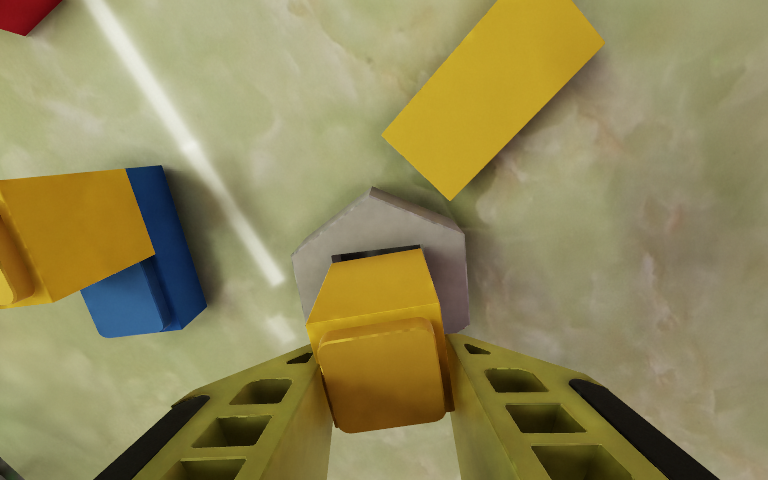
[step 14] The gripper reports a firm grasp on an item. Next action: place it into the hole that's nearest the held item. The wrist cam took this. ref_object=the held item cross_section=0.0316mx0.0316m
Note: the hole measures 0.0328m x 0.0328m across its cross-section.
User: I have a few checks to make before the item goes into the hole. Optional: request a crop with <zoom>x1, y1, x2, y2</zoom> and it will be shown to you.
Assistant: <zoom>240, 160, 510, 430</zoom>
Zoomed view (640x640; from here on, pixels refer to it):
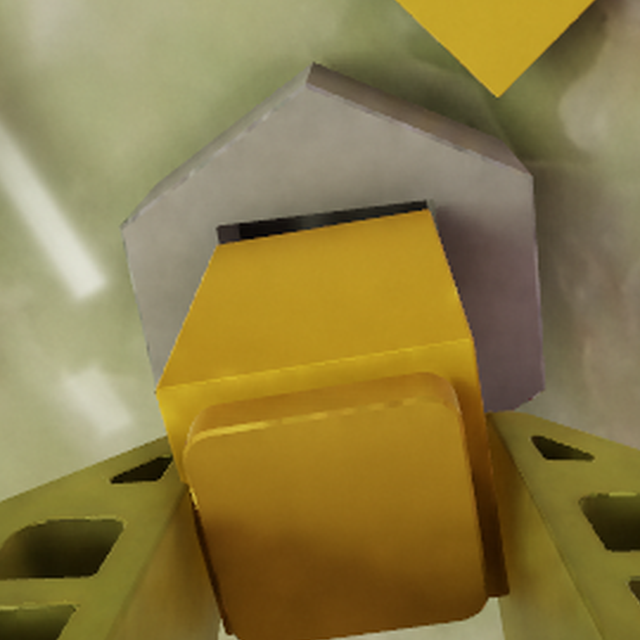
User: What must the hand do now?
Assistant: Turn the item 3° clockwise, as seen from its tail end. Then push it straight in.
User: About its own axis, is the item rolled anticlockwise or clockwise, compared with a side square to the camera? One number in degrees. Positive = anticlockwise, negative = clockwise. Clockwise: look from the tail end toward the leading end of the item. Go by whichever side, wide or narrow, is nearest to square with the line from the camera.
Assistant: 10
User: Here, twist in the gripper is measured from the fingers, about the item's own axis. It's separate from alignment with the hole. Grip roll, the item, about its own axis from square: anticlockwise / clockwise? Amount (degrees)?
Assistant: Anticlockwise, 7°
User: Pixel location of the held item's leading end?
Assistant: (341, 323)
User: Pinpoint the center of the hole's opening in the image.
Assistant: (339, 312)
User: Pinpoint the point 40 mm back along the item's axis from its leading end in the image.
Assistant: (340, 509)
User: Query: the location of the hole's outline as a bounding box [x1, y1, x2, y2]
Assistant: [215, 199, 454, 416]
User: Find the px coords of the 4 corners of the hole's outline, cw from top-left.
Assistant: (215, 225), (434, 199), (454, 393), (251, 416)
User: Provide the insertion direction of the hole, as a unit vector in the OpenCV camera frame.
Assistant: [0.01, -0.29, 0.96]
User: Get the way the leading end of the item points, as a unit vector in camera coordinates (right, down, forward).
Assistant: [0.00, -0.30, 0.95]
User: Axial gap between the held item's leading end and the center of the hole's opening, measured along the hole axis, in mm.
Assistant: 3.2 mm
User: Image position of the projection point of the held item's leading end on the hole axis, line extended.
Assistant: (338, 321)
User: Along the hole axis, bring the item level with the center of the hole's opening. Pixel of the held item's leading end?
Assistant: (341, 314)
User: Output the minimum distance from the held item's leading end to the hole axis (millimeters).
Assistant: 0.5 mm
